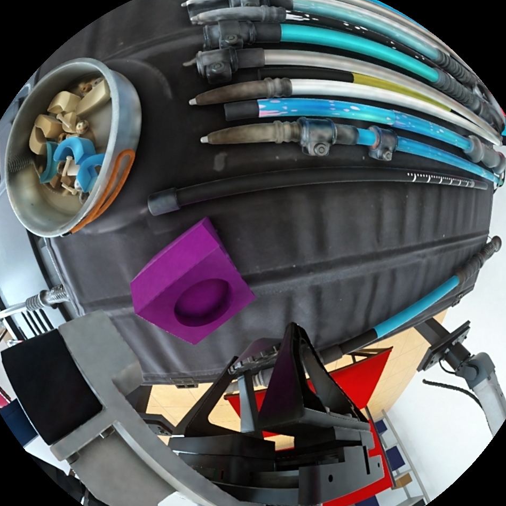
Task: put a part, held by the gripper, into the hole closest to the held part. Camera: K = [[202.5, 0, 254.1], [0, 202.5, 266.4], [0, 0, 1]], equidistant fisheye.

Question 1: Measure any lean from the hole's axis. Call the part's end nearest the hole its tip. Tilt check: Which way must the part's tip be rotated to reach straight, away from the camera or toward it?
The tip must be rotated 12° away from the camera.

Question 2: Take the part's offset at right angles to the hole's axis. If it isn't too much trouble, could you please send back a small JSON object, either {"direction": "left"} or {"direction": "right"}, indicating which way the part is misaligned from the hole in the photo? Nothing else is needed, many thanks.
{"direction": "right"}

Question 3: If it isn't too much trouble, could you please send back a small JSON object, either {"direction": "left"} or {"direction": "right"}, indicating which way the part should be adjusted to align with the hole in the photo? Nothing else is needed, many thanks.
{"direction": "left"}

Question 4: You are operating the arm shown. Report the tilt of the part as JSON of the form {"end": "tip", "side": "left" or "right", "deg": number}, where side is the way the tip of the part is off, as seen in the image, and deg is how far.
{"end": "tip", "side": "right", "deg": 11}

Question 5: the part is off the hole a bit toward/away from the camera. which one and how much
away, 27.4 mm

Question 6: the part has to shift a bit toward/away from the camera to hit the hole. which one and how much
toward, 27.4 mm
